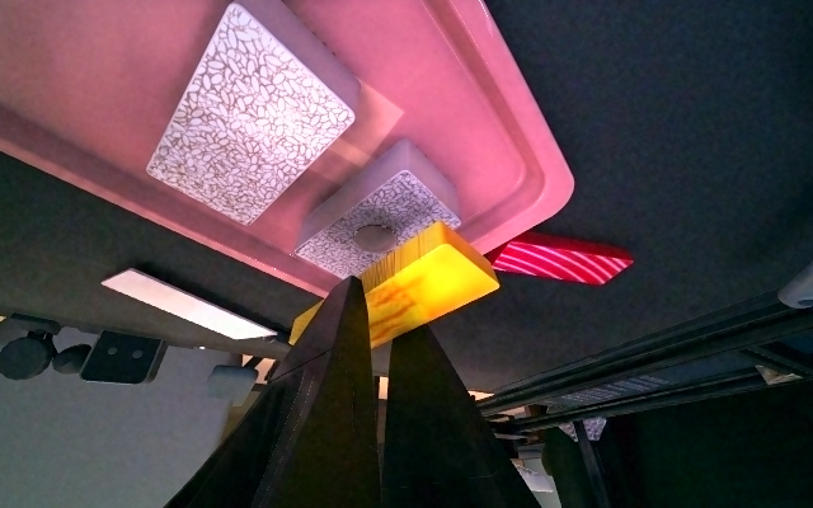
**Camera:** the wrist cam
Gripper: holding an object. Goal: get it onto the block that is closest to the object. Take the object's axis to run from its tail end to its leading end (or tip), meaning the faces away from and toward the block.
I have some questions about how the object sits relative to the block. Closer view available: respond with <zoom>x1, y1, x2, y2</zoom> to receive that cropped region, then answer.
<zoom>200, 40, 610, 450</zoom>
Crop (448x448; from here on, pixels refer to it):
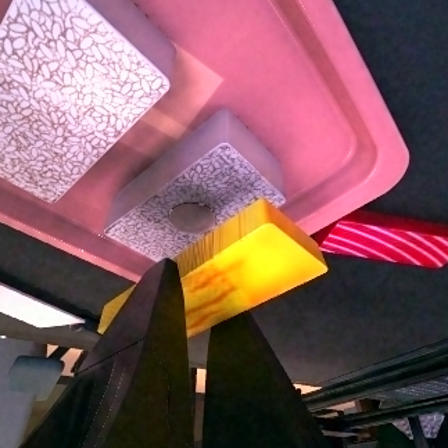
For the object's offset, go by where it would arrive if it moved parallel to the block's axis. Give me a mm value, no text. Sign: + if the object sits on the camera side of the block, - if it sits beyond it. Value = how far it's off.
6
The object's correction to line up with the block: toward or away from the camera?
Away
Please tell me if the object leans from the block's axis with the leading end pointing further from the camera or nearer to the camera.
Further
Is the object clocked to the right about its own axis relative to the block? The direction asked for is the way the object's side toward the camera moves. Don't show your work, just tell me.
No
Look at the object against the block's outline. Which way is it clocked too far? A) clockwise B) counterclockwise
B
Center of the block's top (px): [190, 219]
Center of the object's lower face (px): [198, 277]
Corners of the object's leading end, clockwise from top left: [102, 305], [262, 194], [319, 243], [159, 329]
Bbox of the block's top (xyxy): [99, 140, 291, 269]
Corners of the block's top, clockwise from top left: [99, 233], [225, 140], [291, 203], [167, 269]
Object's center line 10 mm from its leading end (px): [196, 304]
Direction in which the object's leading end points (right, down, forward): [0.00, -0.73, 0.68]
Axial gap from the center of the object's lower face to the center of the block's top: 30 mm
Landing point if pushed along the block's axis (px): [202, 210]
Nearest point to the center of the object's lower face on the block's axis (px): [184, 285]
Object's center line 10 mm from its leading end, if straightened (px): [197, 306]
